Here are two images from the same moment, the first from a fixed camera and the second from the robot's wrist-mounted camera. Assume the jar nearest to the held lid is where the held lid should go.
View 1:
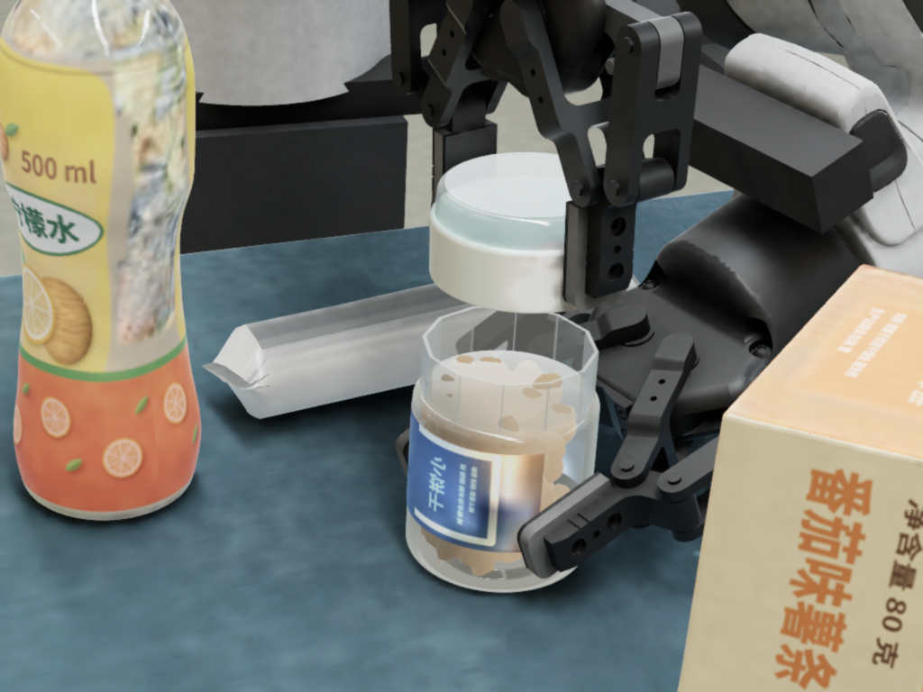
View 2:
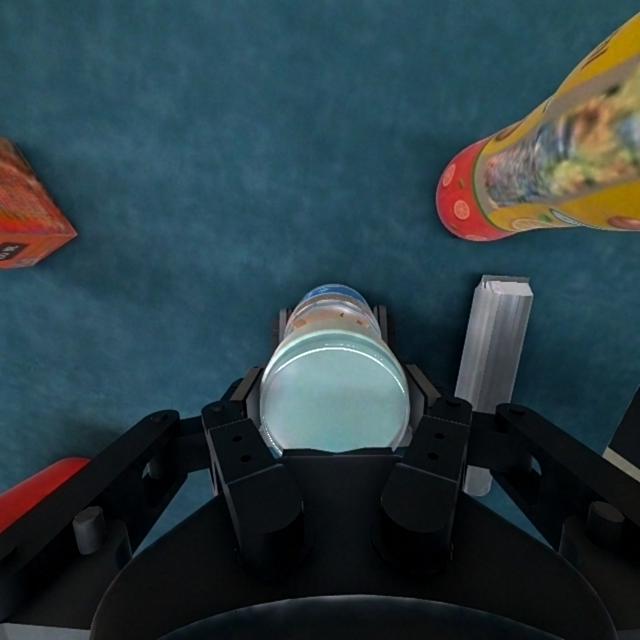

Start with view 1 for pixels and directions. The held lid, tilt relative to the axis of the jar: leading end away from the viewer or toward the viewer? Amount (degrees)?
toward, 1°
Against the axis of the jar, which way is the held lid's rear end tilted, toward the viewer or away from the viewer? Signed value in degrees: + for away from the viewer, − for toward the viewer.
1
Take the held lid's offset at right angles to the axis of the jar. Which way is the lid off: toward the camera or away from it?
Away from the camera, 4.0 mm.
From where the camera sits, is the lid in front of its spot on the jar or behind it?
behind
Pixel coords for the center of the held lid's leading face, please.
(528, 271)
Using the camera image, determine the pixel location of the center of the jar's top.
(509, 343)
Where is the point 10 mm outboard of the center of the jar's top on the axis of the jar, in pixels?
(511, 317)
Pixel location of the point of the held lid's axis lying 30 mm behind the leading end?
(530, 190)
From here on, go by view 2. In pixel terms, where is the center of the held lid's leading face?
(332, 382)
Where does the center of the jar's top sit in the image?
(332, 353)
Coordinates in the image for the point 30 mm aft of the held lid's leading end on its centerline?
(334, 412)
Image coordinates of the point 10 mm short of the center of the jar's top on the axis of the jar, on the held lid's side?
(332, 359)
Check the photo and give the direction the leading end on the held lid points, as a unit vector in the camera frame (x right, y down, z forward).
[0.02, -0.21, 0.98]
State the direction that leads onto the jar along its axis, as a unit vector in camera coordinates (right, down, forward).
[0.04, -0.23, 0.97]
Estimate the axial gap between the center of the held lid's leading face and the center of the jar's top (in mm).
25.9 mm
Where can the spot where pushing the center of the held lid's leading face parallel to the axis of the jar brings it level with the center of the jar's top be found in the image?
(332, 363)
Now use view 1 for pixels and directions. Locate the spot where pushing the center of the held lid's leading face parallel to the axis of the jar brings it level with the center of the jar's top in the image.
(523, 338)
